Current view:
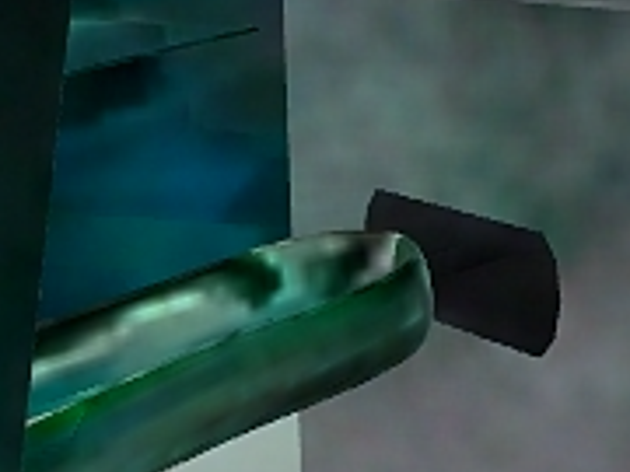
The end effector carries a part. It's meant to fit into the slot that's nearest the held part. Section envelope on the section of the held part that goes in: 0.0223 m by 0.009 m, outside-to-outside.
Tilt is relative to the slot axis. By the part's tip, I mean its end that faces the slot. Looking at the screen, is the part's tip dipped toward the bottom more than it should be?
No

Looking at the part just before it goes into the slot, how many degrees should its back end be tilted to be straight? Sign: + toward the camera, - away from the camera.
+3°

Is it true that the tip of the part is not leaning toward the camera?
No

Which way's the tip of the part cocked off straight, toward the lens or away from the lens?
Toward

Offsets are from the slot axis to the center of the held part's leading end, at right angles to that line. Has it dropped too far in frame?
No

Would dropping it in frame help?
Yes

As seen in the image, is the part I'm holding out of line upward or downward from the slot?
upward

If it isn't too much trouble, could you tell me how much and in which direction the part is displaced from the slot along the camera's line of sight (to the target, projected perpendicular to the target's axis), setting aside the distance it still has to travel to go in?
3 mm away from the camera

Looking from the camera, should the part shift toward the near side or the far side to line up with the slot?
Near side
